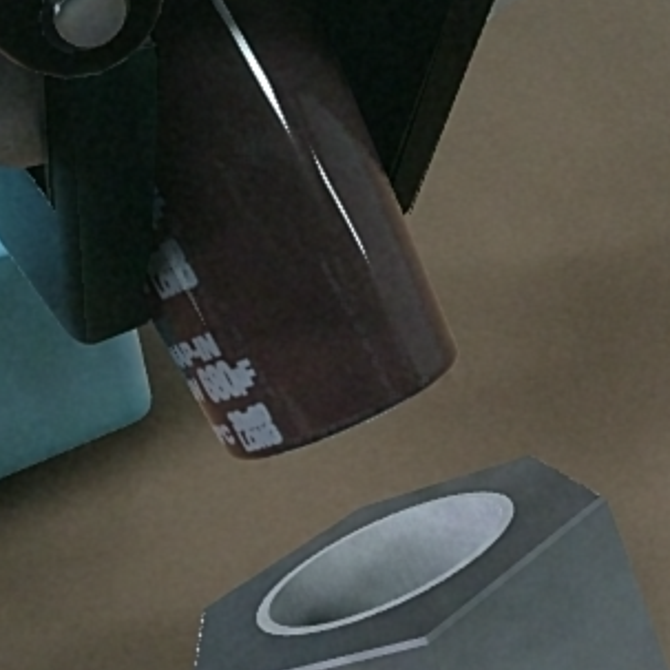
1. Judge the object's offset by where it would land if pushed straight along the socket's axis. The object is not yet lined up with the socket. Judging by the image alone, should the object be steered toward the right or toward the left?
Toward the left

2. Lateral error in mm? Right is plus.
4 mm

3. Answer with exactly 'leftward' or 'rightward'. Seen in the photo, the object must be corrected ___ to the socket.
leftward
